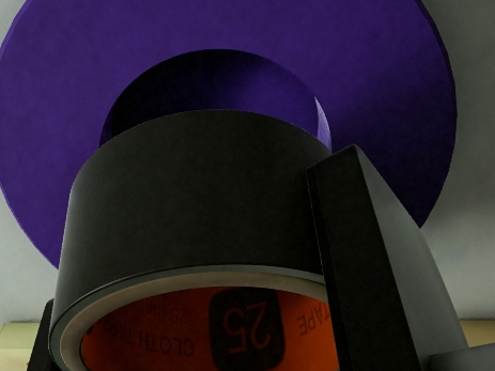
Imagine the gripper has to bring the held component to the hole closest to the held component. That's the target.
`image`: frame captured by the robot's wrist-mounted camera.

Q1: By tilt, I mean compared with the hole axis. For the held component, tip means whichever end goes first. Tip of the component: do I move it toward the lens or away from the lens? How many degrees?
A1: Away from the lens, 19°
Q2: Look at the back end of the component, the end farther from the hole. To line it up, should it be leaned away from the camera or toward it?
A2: Toward it
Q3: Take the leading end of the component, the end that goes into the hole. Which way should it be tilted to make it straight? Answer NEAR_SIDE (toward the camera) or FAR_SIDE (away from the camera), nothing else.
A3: FAR_SIDE
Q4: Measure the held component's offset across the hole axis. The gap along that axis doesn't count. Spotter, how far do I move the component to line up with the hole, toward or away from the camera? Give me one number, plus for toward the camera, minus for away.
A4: -0.7 mm
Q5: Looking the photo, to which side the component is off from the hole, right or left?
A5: Left
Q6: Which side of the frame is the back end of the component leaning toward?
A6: Right
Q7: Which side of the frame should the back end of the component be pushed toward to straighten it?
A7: Left
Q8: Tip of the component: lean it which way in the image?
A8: Right
